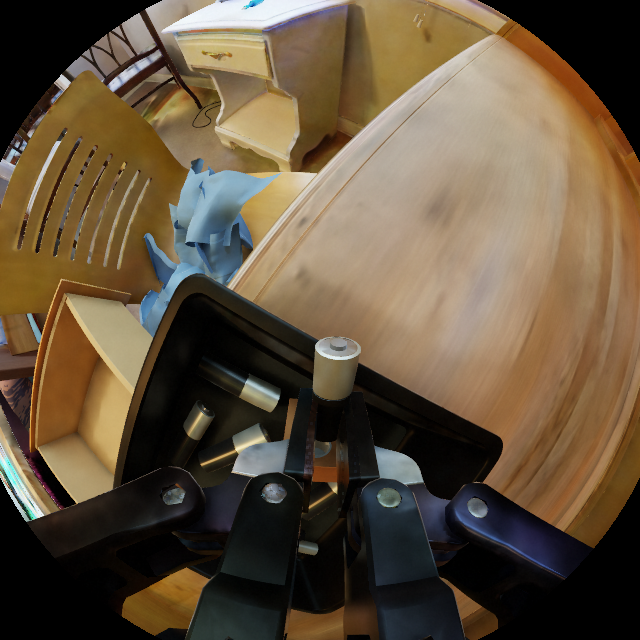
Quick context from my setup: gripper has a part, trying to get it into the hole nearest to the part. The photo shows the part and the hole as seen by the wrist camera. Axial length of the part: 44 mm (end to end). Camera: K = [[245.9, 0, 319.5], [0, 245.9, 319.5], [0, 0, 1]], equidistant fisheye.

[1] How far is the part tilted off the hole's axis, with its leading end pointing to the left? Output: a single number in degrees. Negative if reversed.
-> -0.7

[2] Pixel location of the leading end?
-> [325, 432]

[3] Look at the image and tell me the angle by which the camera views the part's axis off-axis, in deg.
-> 30.9°

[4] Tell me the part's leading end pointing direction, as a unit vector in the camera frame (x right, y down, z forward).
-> [-0.06, 0.84, 0.55]

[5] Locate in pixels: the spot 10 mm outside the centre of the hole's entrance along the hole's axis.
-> [314, 434]

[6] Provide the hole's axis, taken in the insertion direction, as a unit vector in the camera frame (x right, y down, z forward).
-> [-0.07, 0.84, 0.54]

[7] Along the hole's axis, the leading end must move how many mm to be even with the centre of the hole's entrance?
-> 15.4 mm

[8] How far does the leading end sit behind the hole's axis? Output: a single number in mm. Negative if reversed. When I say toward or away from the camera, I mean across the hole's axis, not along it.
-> -1.9

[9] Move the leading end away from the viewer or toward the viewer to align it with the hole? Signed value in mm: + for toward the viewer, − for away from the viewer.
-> -1.9

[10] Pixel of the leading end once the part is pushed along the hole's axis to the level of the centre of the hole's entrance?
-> [322, 450]
